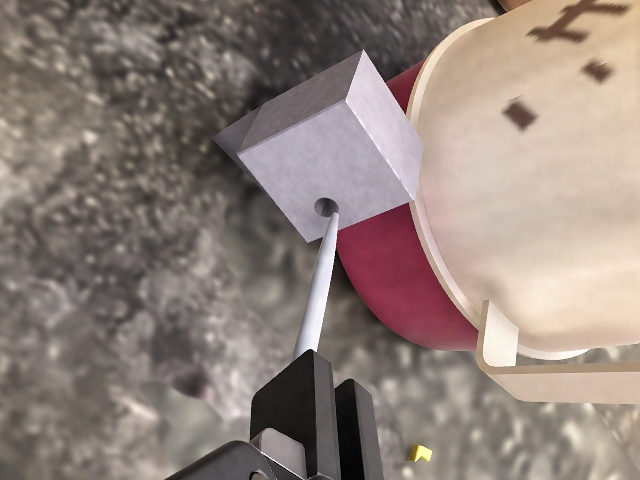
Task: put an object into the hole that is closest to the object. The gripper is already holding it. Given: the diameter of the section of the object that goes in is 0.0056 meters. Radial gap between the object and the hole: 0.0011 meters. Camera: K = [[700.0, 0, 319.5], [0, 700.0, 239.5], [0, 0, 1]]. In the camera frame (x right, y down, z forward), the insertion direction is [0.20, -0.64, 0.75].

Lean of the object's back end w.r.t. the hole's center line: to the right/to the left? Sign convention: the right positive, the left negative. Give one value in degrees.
3

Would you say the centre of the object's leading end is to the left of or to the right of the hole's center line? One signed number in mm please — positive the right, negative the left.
3.6

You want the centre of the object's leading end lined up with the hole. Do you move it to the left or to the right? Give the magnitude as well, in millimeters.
3.6 mm left

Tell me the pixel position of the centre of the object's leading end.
x=335, y=215

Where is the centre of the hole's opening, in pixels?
x=326, y=207

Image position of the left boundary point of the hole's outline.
x=315, y=204

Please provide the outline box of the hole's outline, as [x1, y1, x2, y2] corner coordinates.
[314, 198, 337, 216]

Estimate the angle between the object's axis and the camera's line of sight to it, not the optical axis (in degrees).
39

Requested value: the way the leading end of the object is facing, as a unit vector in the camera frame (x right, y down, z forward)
[0.15, -0.64, 0.75]

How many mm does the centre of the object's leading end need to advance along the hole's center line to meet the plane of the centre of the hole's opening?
2.9 mm

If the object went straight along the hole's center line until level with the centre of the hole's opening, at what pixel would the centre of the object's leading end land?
x=336, y=210

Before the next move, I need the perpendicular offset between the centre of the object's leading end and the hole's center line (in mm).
3.6
